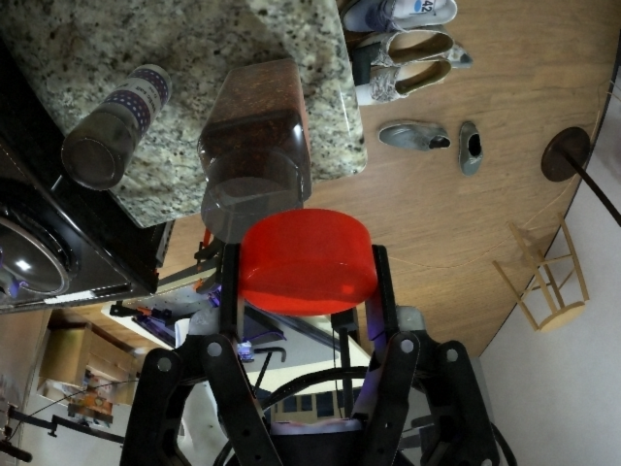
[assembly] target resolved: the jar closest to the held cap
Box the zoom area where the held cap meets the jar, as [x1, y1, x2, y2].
[100, 50, 440, 390]
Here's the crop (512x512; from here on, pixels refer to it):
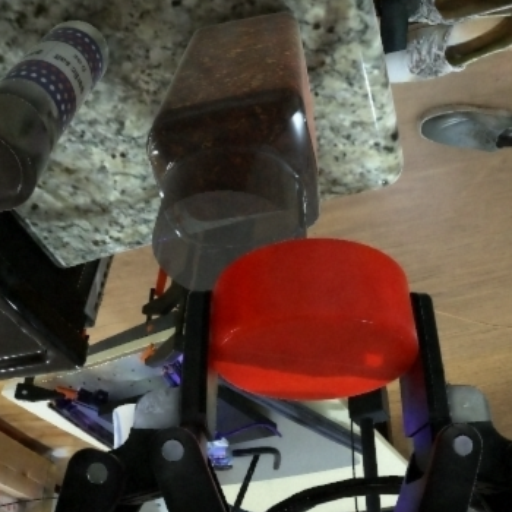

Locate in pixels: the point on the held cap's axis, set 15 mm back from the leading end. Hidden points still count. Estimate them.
(313, 342)

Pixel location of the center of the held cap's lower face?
(311, 296)

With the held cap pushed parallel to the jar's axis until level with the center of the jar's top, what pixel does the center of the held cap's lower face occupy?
(308, 246)

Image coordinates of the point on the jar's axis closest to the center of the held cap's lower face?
(224, 301)

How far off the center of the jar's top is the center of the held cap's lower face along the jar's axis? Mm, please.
19.8 mm

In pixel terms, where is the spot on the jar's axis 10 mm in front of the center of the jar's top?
(226, 276)

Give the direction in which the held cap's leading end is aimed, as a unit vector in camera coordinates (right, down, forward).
[-0.05, -0.82, 0.57]

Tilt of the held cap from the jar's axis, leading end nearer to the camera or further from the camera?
nearer

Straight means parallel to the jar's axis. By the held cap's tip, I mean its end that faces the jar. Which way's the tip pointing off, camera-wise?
Toward the camera.

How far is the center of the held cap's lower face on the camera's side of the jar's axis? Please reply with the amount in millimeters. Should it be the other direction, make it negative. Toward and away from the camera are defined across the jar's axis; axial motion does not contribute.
3.4

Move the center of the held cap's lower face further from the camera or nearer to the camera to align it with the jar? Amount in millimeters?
3.4 mm further

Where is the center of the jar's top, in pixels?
(229, 252)
